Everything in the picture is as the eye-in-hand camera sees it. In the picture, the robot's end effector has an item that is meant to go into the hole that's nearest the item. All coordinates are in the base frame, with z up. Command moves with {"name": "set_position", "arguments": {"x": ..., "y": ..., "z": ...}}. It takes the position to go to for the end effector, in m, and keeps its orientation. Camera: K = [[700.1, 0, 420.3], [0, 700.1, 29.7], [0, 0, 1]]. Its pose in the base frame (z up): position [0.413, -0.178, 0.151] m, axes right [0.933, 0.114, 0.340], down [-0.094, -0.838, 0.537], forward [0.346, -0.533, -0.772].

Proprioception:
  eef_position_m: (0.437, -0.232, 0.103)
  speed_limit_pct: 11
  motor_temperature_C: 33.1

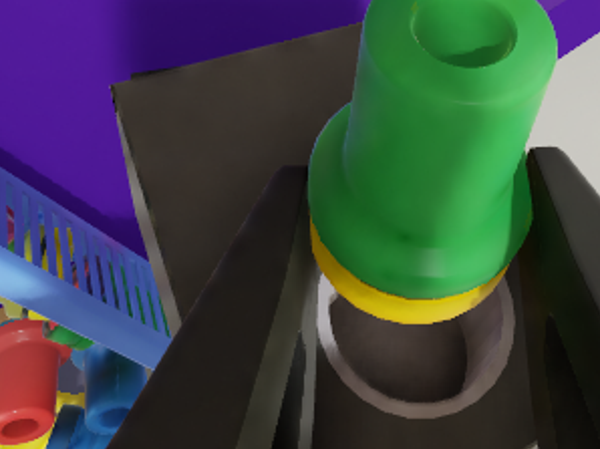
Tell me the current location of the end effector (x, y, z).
(0.437, -0.232, 0.103)
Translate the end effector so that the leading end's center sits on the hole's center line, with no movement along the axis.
{"name": "set_position", "arguments": {"x": 0.442, "y": -0.233, "z": 0.105}}
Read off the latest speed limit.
11%
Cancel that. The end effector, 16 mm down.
{"name": "set_position", "arguments": {"x": 0.437, "y": -0.232, "z": 0.087}}
